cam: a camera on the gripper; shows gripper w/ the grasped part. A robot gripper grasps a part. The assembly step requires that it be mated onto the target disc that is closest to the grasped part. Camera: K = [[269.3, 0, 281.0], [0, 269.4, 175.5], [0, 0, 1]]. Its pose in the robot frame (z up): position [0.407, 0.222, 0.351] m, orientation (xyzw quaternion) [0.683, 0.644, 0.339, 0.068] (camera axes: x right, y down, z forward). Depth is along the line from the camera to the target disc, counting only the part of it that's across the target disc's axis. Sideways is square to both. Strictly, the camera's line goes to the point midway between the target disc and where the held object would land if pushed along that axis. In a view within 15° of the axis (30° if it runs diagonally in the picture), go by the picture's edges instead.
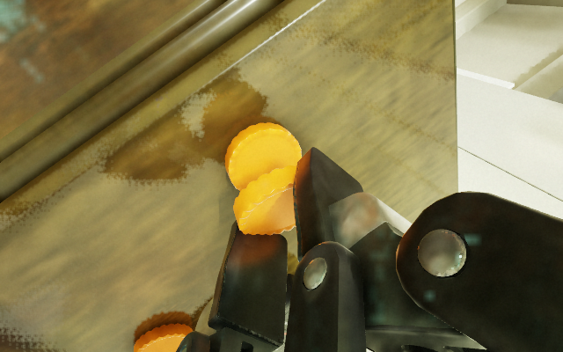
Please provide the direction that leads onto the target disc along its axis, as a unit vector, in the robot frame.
[0.00, 0.00, -1.00]
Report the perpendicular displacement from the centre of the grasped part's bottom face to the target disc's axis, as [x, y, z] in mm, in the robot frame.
[2.5, 3.8, 0.0]
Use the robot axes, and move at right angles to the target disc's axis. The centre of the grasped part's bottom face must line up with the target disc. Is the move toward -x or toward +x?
+x
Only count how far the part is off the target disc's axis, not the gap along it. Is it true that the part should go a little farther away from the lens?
Yes
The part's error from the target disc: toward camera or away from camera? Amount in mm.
Toward camera, 4 mm.
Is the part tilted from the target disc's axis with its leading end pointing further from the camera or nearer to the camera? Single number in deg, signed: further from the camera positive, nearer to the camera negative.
-18
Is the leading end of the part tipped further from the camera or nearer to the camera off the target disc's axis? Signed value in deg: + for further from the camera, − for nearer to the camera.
-18
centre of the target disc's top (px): (267, 165)
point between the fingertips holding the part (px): (291, 202)
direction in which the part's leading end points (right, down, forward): [-0.35, -0.77, 0.53]
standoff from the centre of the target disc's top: 23 mm
